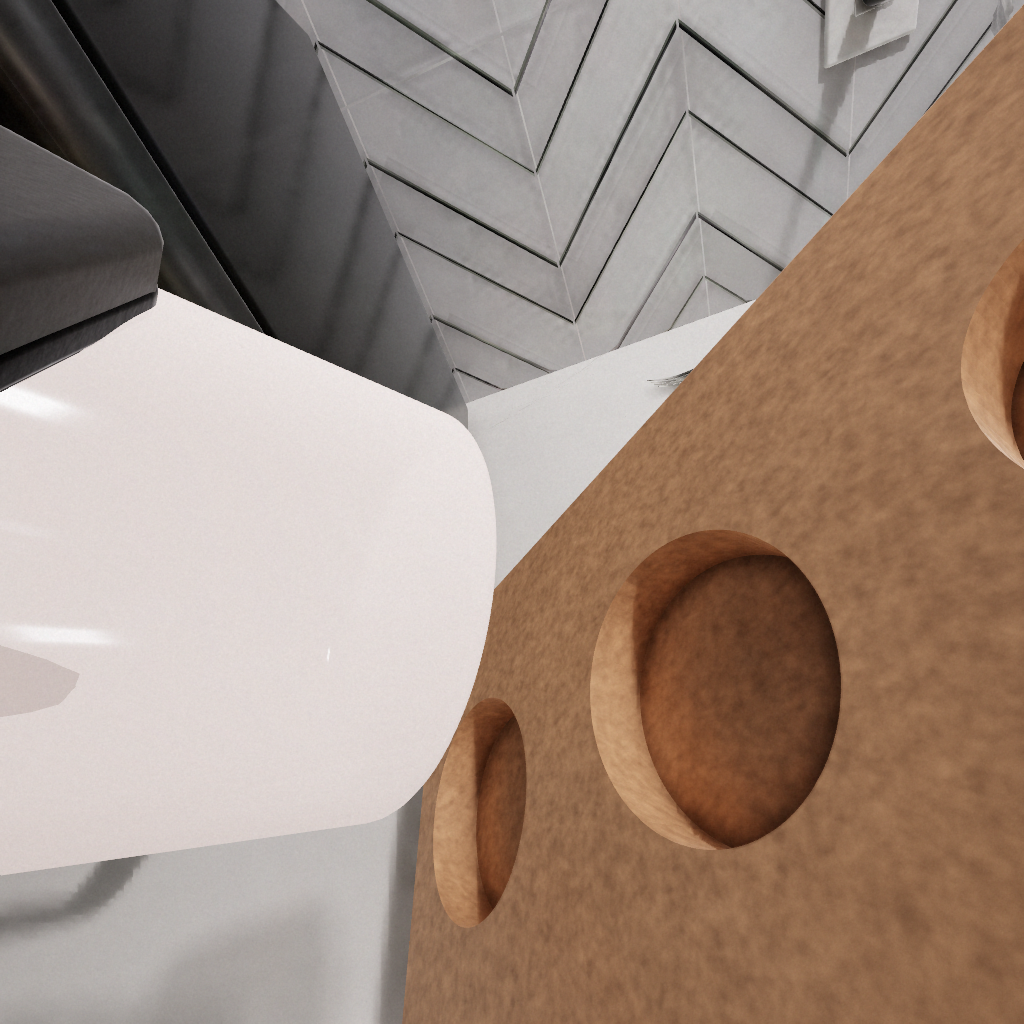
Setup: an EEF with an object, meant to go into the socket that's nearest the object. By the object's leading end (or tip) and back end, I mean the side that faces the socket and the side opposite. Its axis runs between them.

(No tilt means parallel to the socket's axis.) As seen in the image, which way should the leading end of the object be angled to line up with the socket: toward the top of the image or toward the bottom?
bottom
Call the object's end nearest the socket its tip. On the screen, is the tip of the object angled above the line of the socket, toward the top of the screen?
Yes
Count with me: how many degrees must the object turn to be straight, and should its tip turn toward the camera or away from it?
7 degrees, toward the camera.
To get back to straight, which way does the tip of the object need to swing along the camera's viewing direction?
Toward the camera
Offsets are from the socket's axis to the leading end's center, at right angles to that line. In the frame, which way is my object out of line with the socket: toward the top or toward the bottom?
bottom
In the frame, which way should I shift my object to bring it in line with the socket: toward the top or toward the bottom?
top
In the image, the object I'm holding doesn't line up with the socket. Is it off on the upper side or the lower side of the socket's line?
lower
